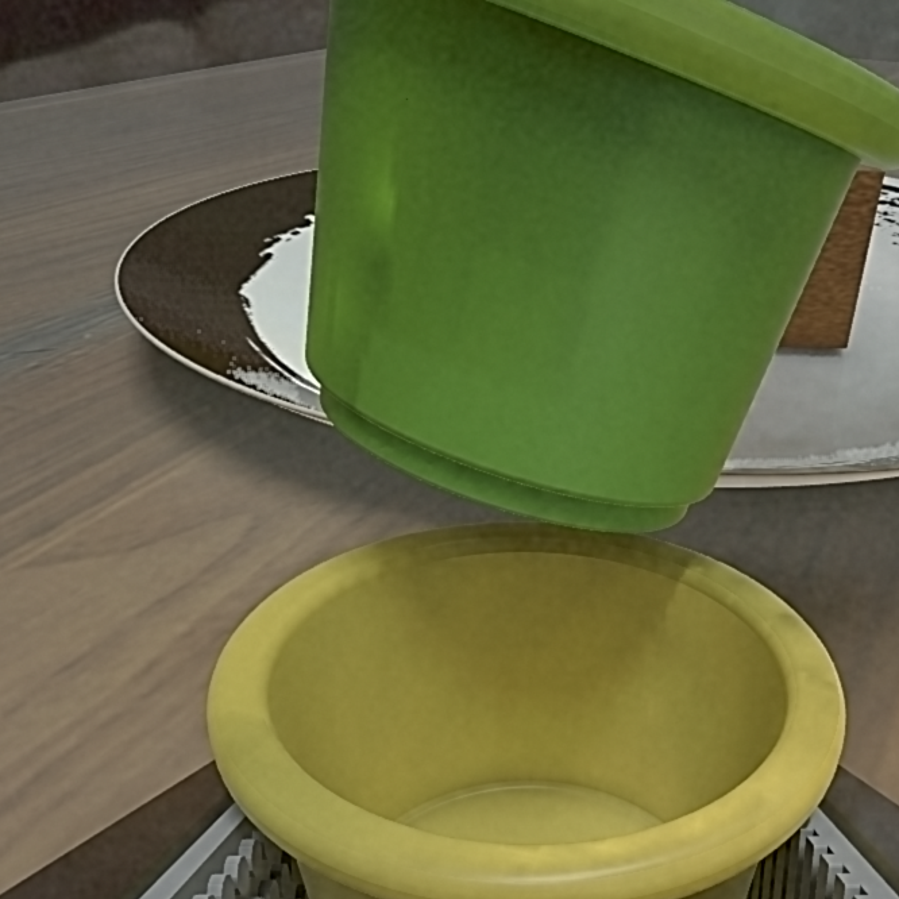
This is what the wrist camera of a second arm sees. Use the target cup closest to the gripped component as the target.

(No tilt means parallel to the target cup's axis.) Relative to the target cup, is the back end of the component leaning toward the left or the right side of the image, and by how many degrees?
Toward the right side, 15 degrees
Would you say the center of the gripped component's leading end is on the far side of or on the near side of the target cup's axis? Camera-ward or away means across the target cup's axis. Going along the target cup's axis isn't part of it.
Far side
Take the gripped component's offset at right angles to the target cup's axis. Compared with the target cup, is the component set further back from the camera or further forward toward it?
Further back
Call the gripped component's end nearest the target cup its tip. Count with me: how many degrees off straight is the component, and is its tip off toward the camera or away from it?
7 degrees, toward the camera.
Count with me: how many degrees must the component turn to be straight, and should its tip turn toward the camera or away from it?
7 degrees, away from the camera.
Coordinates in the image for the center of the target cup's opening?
(530, 659)
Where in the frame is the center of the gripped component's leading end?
(509, 450)
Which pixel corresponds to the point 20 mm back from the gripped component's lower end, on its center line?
(569, 214)
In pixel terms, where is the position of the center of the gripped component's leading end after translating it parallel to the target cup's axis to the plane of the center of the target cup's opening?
(510, 536)
